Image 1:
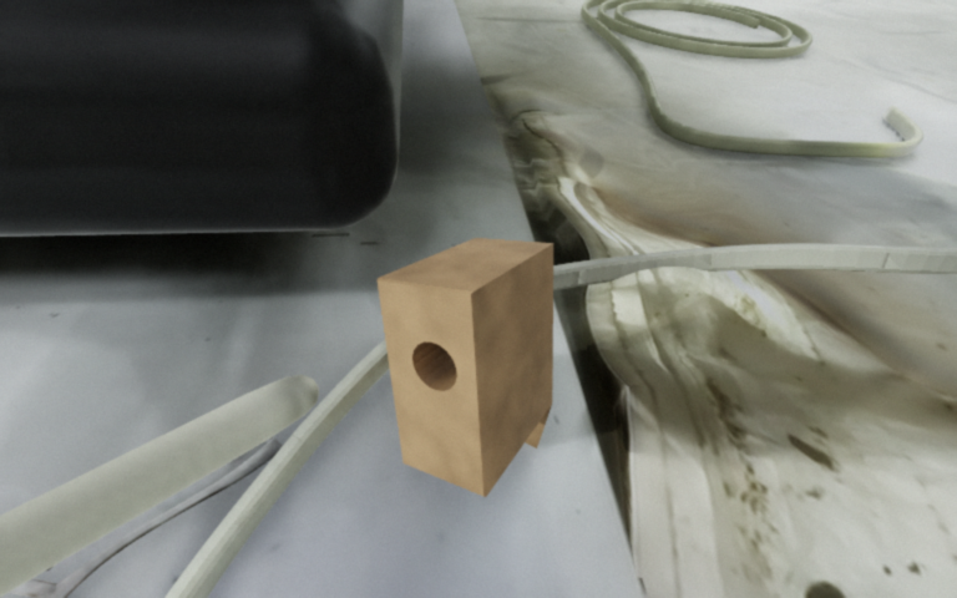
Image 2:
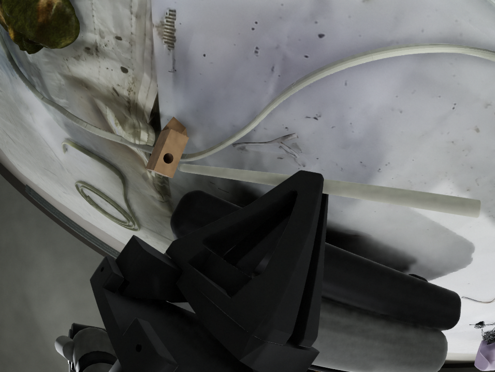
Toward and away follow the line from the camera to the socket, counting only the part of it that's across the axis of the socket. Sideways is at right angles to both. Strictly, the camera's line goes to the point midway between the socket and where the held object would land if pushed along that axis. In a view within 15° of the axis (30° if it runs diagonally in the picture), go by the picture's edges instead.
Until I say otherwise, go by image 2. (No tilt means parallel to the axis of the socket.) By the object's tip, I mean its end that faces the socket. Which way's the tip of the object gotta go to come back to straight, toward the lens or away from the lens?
Away
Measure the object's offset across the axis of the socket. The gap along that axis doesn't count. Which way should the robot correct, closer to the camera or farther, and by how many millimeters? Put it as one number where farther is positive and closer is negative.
-5 mm
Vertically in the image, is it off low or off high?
Low
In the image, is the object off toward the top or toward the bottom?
Bottom
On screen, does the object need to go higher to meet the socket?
Yes
